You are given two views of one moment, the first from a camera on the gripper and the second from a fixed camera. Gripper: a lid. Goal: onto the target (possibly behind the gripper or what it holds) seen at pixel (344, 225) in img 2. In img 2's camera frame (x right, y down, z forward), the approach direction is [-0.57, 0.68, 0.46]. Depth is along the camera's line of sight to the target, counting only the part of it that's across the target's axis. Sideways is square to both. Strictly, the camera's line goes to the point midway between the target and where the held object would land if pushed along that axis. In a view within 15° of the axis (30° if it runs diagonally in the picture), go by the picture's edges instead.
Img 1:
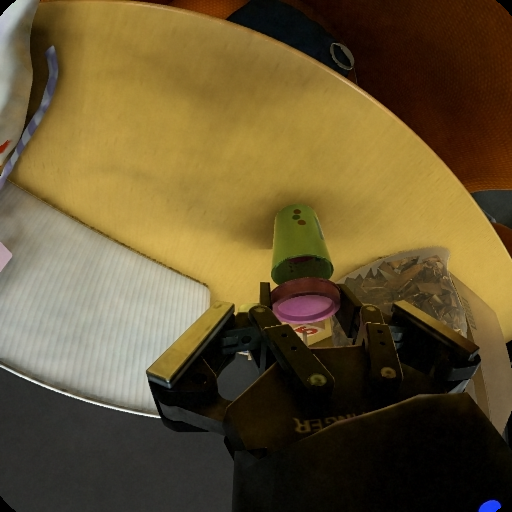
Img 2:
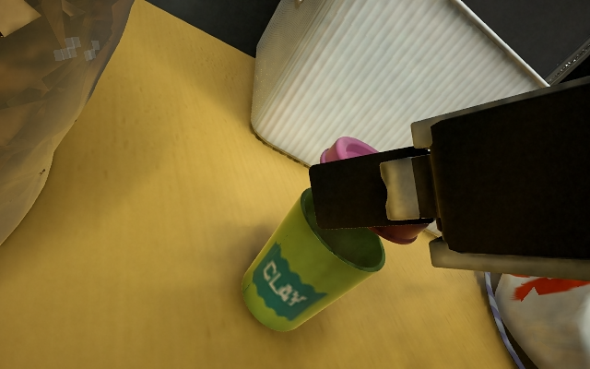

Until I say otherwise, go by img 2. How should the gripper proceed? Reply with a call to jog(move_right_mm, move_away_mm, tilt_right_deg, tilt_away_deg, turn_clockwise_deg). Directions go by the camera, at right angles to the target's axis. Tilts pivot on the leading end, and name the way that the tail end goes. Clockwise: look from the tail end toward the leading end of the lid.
jog(2.2, -0.1, -1, 1, 0)
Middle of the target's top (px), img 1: (302, 274)
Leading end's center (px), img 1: (304, 297)
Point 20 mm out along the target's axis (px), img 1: (305, 299)
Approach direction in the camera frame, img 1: [0.02, -0.79, 0.62]
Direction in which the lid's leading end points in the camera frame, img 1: [0.01, -0.77, 0.63]
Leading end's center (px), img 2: (368, 193)
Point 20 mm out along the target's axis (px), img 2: (376, 193)
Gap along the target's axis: 18 mm
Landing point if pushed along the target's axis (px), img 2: (340, 222)
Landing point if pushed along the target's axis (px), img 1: (302, 275)
